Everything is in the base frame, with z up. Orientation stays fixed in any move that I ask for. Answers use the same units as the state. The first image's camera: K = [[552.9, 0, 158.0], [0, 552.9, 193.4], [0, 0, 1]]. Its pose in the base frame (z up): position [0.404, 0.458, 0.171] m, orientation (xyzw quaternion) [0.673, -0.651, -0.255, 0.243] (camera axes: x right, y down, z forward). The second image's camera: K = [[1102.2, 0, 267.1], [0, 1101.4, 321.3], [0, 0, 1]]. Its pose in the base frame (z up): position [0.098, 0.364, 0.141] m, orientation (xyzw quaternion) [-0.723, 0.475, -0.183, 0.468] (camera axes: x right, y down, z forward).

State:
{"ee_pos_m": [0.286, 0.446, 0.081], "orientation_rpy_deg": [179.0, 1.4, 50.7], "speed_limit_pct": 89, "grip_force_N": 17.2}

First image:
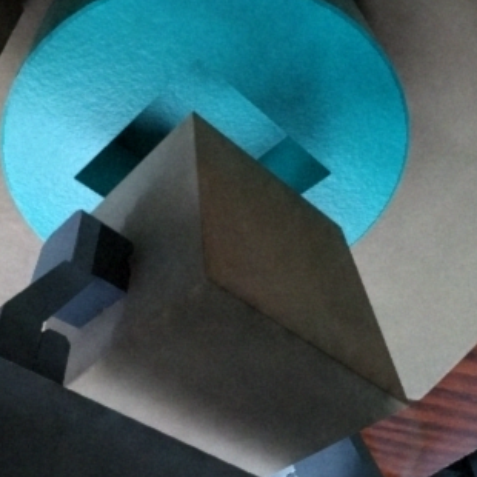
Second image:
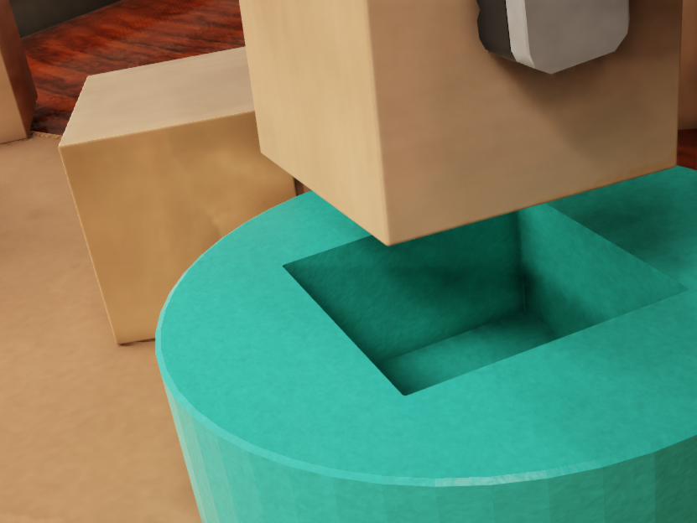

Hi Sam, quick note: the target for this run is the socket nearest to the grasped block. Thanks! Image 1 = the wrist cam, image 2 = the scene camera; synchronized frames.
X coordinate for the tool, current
0.286
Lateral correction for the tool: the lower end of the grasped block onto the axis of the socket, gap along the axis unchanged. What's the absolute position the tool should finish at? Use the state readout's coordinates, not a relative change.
[0.287, 0.445, 0.081]
